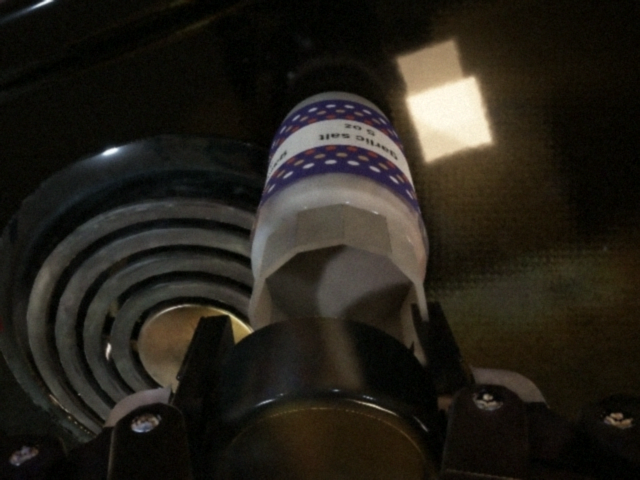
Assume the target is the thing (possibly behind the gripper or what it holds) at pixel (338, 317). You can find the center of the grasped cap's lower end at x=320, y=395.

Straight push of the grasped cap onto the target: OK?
Not yet. Tilt the grasped cap's back end 3.3 deg to the near side, pivoting on its leading end. Shift the grasped cap 3.7 mm right and 12.1 mm to the near side. Then push it straight on.
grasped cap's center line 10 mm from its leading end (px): x=321, y=433
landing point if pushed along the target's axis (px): x=321, y=361
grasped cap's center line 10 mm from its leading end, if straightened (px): x=319, y=430
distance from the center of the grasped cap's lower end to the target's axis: 12.7 mm
